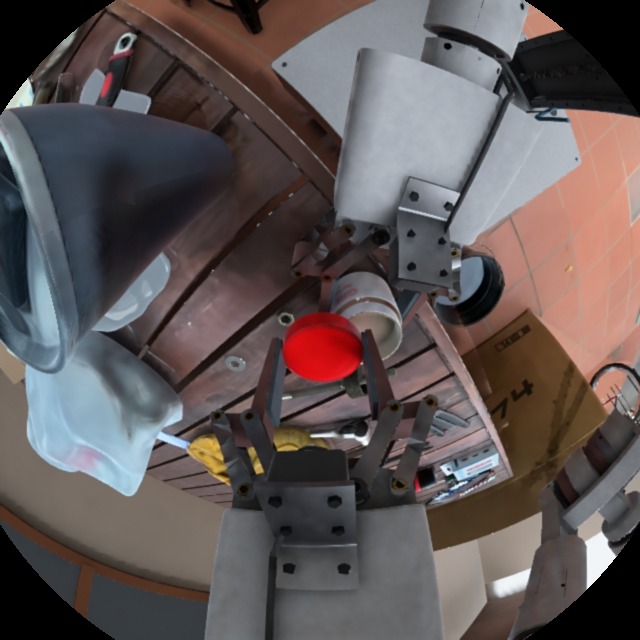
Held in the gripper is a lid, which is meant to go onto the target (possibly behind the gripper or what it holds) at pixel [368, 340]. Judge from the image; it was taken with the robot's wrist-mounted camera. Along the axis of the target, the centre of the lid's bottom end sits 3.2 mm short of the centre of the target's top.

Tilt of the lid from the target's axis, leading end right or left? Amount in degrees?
0°
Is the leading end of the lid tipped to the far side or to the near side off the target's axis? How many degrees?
1° to the near side
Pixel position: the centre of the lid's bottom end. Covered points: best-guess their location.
(322, 343)
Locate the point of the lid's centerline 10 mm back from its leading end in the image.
(322, 353)
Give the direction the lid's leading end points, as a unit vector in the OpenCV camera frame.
[0.00, -0.61, 0.79]
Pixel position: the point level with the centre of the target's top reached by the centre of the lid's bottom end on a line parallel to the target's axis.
(322, 341)
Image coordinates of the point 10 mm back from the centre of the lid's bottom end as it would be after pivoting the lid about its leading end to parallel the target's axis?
(322, 353)
